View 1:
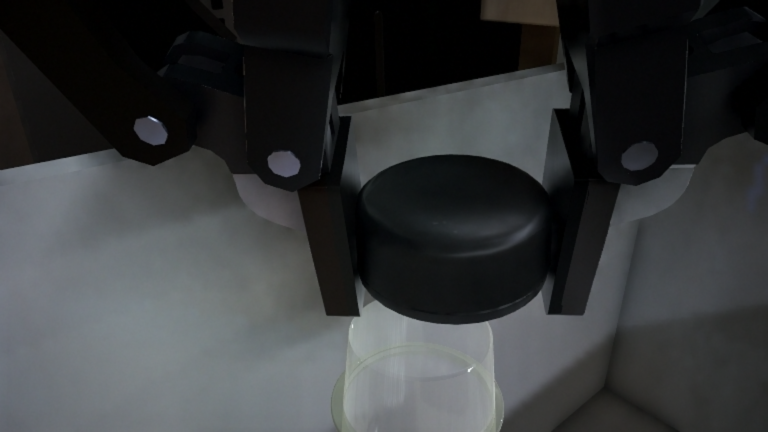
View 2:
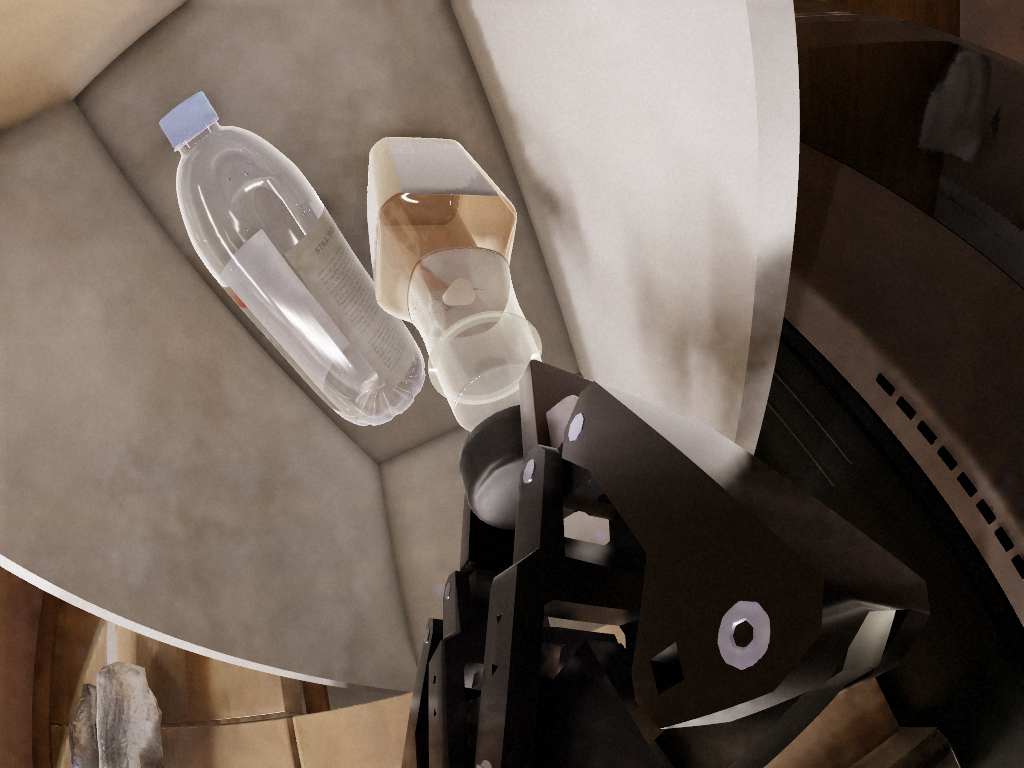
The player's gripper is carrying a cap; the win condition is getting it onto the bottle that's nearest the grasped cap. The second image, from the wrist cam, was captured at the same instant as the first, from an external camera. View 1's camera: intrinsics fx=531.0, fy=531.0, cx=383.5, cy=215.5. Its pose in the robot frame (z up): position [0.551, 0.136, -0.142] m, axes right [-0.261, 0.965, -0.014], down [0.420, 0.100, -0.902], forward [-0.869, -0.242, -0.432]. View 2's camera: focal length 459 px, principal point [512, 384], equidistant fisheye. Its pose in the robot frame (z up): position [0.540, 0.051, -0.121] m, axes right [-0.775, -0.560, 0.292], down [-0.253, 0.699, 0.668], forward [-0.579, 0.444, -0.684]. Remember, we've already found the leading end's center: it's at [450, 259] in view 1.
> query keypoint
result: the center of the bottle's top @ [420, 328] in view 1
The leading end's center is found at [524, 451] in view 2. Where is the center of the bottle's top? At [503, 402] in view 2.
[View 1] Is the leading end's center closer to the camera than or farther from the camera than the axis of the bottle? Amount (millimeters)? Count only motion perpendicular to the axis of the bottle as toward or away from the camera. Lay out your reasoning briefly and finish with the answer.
View 1: leading end at [450, 259], bottle at [420, 328]
View 2: leading end at [524, 451], bottle at [503, 402]
Let g be the gap along the axis, d the offset away from view 1's camera, and s the offset to the right in view 1
s ≈ 5.9 mm
In view 1 it looks 14.5 mm out along the axis: 0.79 g + 0.61 d - 0.02 s = 14.5
In view 2 it looks 0.4 mm across the axis (right is positive): 0.76 d - 0.65 s = 0.4
Solving: g = 14.2 mm, d = 5.6 mm
=> farther, 5.6 mm
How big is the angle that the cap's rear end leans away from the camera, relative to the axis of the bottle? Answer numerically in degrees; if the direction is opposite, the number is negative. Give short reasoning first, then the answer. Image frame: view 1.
If it were straight, the cap would be seen about 60° from end-on
It's seen about 53° from end-on
Its rear end leans 60 - 53 = 7° closer to the camera, so its leading end points farther from the camera
=> -7
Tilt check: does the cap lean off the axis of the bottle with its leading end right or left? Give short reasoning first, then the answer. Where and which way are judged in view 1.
Leading end at [450, 259]
10 mm back along its center line: [450, 220]
If it were straight, that would be at [452, 217]
The difference has a component of 2.0 px left
At about 4.98 px/mm, that's 2.0 / 4.98 = 0.4 mm
Its rear end leans asin(0.4 / 10) = 2° that way, so its leading end points right
=> right
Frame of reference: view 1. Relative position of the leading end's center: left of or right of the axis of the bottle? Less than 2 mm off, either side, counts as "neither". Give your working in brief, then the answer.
Leading end at [450, 259], bottle at [420, 328]
Gap along the axis ≈ 14.1 mm
Pushed straight on, it lands at [448, 314]
Its miss has a component of 27.2 px right
Scale that way ≈ 4.6 px/mm
Offset = 27.2 / 4.6 = 5.9 mm
=> right
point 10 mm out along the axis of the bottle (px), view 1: [421, 289]
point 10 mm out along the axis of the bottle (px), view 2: [513, 426]
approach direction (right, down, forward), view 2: [-0.29, -0.67, 0.68]
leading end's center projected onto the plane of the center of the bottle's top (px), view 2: [511, 418]
